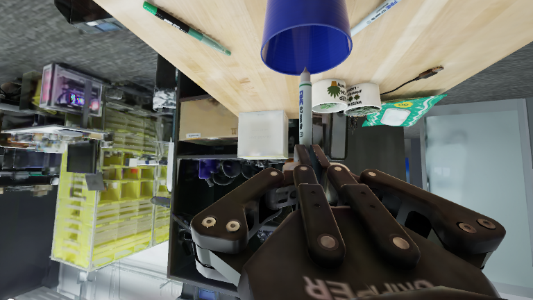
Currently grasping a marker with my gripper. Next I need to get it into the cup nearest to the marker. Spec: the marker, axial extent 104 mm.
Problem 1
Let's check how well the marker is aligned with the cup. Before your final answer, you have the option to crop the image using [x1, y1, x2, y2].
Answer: [230, 0, 400, 170]
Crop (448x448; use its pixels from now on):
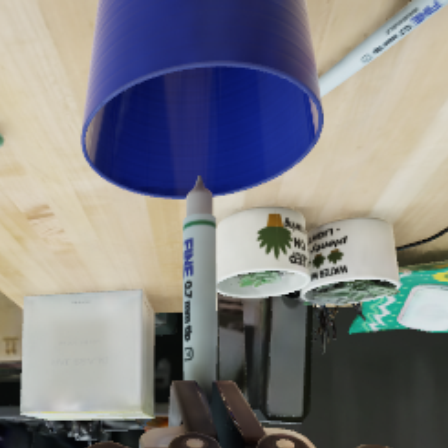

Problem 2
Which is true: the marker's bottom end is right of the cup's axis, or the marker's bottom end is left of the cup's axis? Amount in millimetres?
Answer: Right, 0.6 mm

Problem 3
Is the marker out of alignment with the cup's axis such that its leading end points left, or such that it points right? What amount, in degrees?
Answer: 0°

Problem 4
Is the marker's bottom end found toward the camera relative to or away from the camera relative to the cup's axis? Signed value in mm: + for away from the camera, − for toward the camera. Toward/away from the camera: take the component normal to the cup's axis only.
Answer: -11.6

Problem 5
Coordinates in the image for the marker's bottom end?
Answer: (199, 176)

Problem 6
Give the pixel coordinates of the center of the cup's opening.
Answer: (197, 145)

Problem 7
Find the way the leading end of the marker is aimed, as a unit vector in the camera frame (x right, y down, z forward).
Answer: [0.02, -0.99, 0.10]

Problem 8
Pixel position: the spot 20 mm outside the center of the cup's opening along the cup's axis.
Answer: (197, 200)

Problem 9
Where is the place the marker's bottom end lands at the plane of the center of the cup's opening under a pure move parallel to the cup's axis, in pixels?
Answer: (199, 126)

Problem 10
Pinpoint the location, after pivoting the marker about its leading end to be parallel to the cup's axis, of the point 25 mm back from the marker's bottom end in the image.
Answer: (200, 250)
